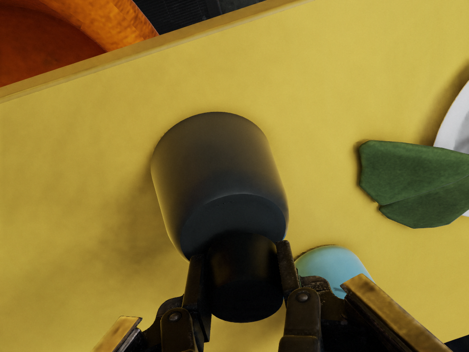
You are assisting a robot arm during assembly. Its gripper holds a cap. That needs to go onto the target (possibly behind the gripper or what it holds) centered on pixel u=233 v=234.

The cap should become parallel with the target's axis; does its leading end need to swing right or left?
left

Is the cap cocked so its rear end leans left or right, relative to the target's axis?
left

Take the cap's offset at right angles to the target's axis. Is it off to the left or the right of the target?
right

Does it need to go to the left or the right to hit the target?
left

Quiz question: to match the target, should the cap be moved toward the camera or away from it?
Toward it

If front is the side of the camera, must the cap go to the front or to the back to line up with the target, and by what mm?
To the front, 11.2 mm.

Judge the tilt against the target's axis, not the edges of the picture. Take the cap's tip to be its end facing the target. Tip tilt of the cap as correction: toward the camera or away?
As correction, the tip should be tilted 3° away from the camera.

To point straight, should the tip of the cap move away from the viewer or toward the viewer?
away
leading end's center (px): (242, 256)
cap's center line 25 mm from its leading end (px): (245, 299)
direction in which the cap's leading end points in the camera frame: [-0.05, -0.62, 0.78]
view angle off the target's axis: 45°
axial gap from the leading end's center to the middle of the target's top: 6.3 mm
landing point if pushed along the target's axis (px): (239, 248)
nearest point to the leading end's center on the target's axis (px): (236, 242)
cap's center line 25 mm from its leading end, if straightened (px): (253, 296)
